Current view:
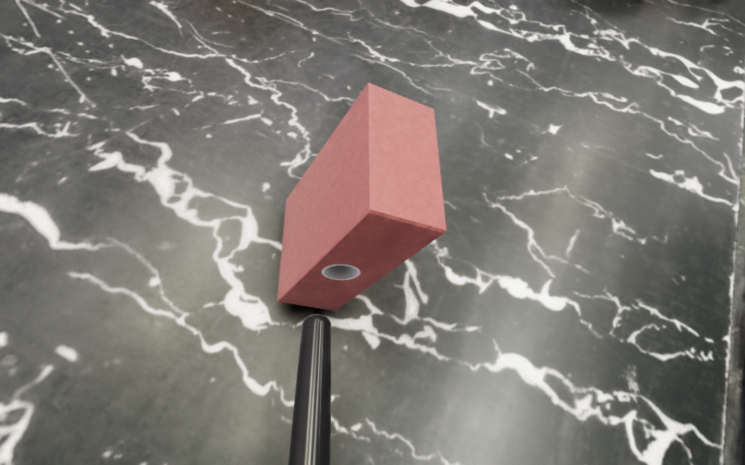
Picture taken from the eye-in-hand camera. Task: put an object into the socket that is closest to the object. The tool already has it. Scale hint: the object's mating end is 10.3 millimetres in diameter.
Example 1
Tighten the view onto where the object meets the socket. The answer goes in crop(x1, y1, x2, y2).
crop(180, 235, 410, 465)
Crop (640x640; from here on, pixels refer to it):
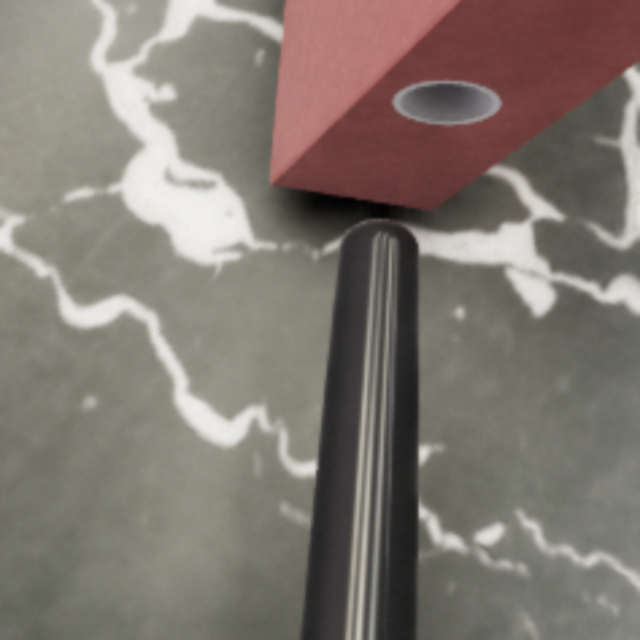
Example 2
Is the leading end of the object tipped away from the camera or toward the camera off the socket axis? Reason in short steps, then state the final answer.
If it were straight, the object would be seen about 71° from end-on
It's seen about 64° from end-on
Its tail end leans 71 - 64 = 7° toward the camera, so its leading end points away from the camera
Answer: Away
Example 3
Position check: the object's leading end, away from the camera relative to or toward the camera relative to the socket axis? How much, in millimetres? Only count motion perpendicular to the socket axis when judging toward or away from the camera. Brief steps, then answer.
Leading end at [380, 224], socket at [446, 103]
Gap along the axis ≈ 14.1 mm
Pushed straight in, it lands at [385, 109]
Its miss has a component of 7.2 px away from the camera
Scale that way ≈ 3.44 px/mm
Offset = 7.2 / 3.44 = 2.1 mm
Answer: Away, 2.1 mm
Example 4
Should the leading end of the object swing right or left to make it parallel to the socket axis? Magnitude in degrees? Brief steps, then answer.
Leading end at [380, 224]
30 mm back along its center line: [367, 500]
If it were straight, that would be at [367, 508]
The difference has a component of 0.2 px right
At about 10.03 px/mm, that's 0.2 / 10.03 = 0.0 mm
Its tail end leans asin(0.0 / 30) = 0° that way
Answer: 0°
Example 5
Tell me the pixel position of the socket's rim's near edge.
[448, 83]
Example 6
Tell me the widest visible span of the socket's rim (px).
94 px
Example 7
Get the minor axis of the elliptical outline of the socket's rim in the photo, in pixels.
38 px
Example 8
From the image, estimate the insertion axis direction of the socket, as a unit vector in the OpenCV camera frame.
[-0.01, -0.88, 0.48]
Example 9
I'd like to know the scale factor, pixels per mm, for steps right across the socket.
8.6
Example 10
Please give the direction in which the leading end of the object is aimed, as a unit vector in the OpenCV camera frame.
[-0.03, -0.81, 0.59]
